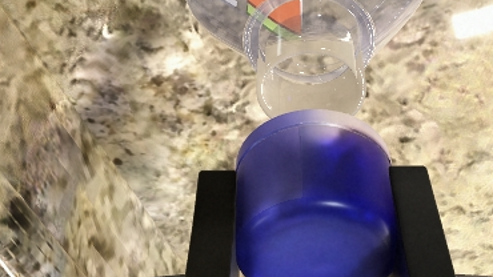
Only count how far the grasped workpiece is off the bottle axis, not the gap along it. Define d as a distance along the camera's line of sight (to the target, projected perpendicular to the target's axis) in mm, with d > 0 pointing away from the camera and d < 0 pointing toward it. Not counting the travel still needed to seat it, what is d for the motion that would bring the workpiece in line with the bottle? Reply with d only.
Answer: 2.6
